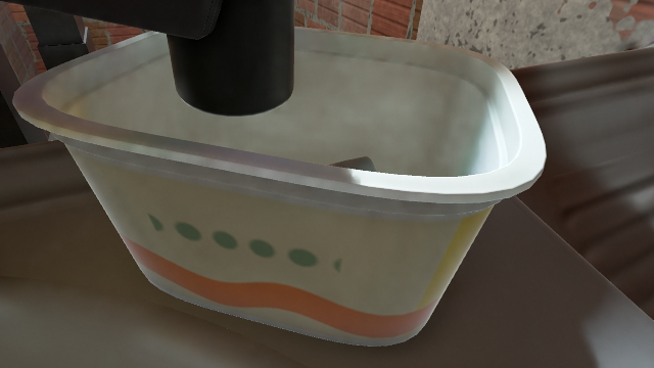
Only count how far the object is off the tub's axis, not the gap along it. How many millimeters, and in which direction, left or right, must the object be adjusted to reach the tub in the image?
14 mm, right
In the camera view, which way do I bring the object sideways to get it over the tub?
To the right
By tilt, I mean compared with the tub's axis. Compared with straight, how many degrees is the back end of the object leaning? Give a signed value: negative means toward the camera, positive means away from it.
-5.5°
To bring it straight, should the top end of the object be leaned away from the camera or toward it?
Lean it 5.5 degrees away from the camera.
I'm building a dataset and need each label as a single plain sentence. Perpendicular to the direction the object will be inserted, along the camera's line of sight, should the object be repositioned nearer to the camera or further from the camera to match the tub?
It should be repositioned further from the camera.
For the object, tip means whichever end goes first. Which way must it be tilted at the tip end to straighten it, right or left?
right
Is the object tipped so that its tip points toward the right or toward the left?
Its tip points toward the left.
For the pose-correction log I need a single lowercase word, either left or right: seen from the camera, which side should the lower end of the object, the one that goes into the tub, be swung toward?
right
